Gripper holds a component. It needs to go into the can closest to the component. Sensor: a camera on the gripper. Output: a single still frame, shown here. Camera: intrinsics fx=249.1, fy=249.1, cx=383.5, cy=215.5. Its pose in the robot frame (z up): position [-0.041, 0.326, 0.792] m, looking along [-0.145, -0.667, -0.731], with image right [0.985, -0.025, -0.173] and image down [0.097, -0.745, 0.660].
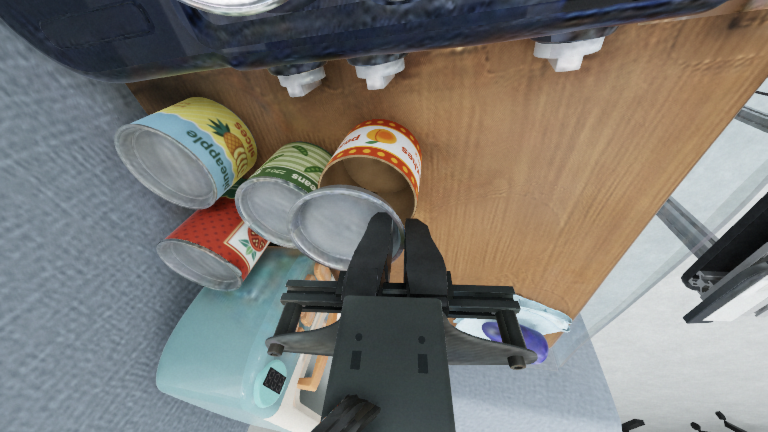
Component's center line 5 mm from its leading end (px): (347, 232)
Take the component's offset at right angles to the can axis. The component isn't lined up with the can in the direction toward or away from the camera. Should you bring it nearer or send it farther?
Nearer
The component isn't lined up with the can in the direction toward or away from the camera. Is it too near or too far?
Too far
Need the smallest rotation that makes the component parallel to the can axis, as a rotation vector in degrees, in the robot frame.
[-1, -5, 0]
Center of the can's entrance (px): (366, 200)
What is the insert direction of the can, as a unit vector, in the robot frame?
[0.00, 0.00, -1.00]
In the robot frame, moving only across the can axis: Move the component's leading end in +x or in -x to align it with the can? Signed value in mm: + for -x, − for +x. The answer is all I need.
-5.0
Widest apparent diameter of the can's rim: 98 px
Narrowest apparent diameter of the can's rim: 74 px
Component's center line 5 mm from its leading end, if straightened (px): (346, 232)
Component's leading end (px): (349, 226)
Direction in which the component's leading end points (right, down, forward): [0.09, -0.68, 0.73]
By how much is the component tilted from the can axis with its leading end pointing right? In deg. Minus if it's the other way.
-5
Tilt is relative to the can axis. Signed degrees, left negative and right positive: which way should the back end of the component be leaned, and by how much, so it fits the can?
-5°
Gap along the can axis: 24.2 mm
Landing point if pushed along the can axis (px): (359, 200)
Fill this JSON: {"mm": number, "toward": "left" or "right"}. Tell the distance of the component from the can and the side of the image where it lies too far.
{"mm": 4.3, "toward": "left"}
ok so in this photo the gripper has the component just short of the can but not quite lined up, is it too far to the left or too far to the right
too far to the left
